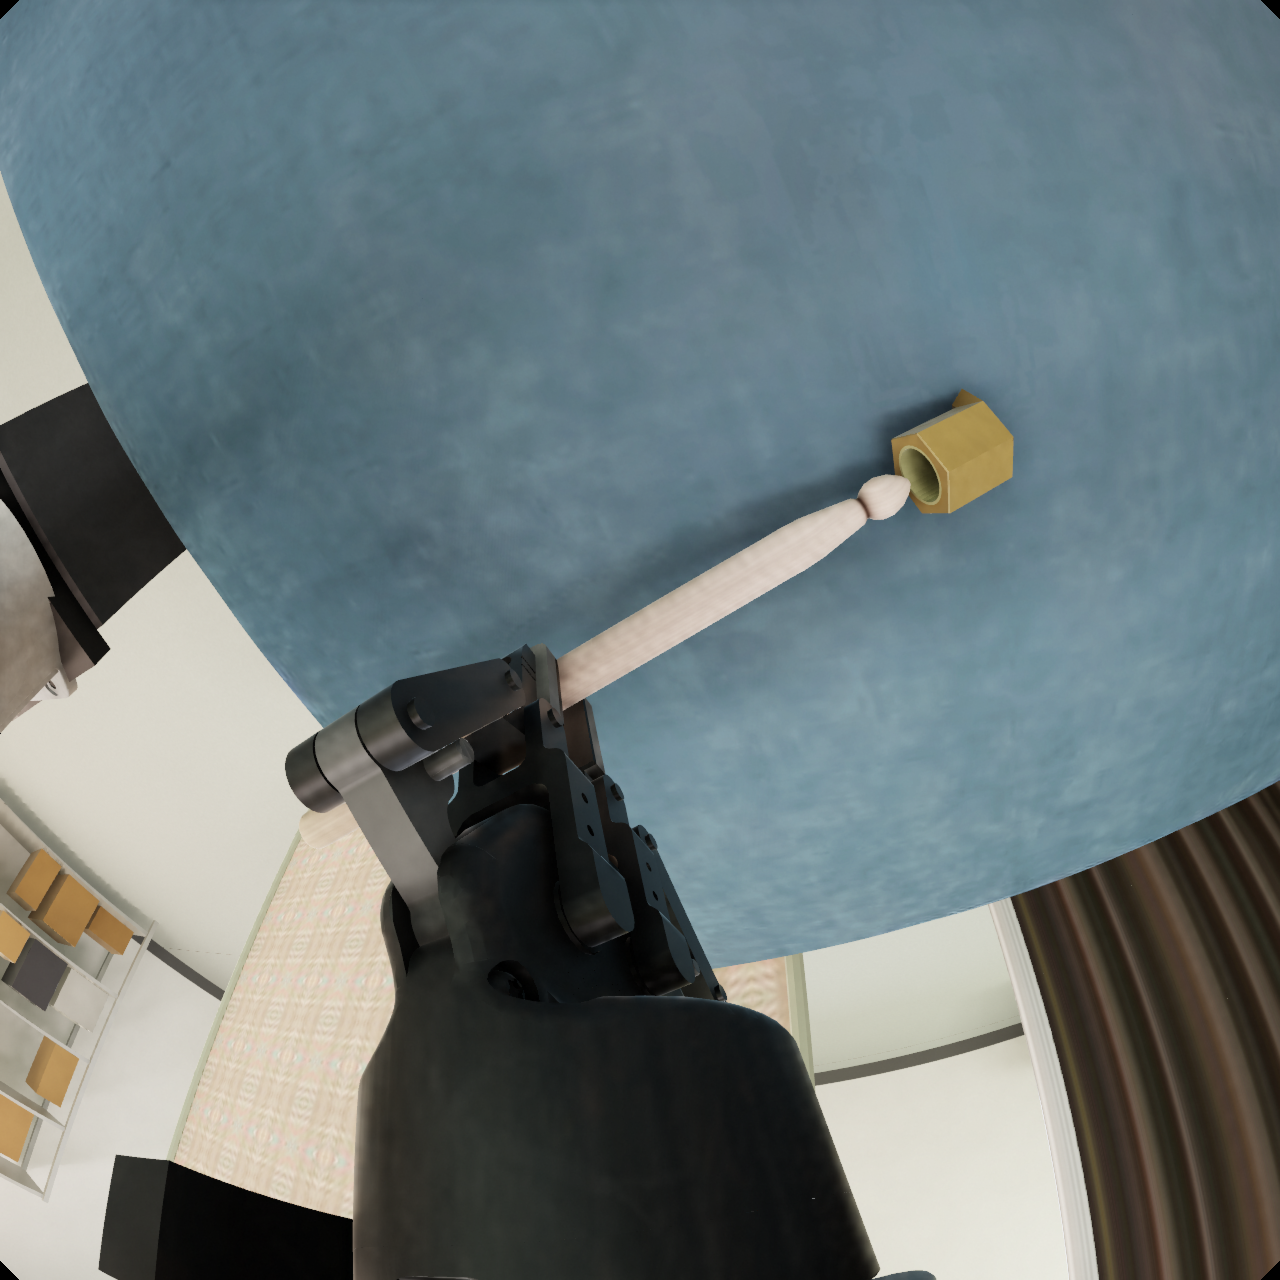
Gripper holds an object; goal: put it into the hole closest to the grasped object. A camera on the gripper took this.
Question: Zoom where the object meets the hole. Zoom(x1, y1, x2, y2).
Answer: zoom(770, 390, 960, 580)
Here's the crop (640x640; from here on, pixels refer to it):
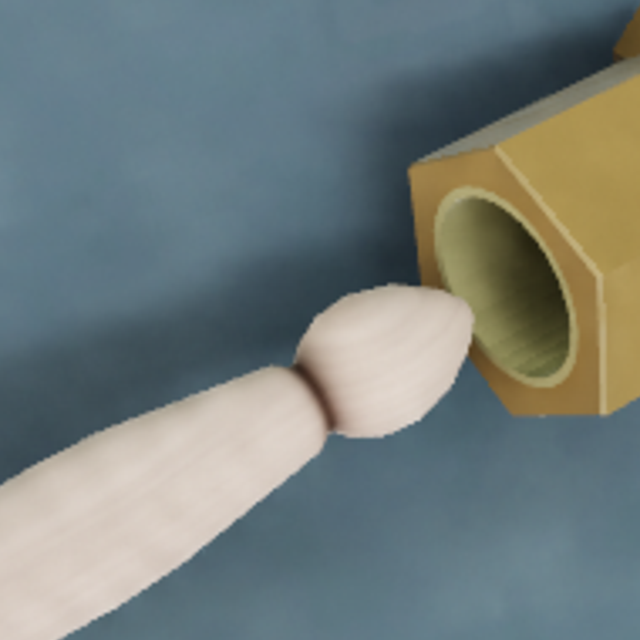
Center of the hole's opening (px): (504, 288)
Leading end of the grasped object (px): (468, 308)
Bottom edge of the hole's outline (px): (550, 376)
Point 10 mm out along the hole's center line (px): (425, 330)
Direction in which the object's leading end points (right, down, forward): [0.86, -0.51, -0.07]
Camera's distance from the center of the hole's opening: 20.2 cm

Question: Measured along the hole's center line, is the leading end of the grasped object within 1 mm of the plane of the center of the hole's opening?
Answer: Yes
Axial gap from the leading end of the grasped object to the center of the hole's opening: 0.3 mm
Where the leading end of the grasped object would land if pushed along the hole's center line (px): (470, 307)

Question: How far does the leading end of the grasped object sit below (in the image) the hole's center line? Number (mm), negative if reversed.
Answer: +0.1

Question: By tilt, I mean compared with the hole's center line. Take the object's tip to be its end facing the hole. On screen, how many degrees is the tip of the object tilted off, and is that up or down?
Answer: 2°, up

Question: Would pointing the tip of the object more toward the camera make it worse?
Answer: Yes

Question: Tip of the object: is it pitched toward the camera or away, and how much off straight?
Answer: Toward, 6°

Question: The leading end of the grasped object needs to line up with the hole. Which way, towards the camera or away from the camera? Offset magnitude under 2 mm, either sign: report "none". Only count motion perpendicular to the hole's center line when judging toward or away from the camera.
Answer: Towards

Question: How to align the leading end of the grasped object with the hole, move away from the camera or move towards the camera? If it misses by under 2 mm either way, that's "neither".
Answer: Towards
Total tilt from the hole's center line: 6°
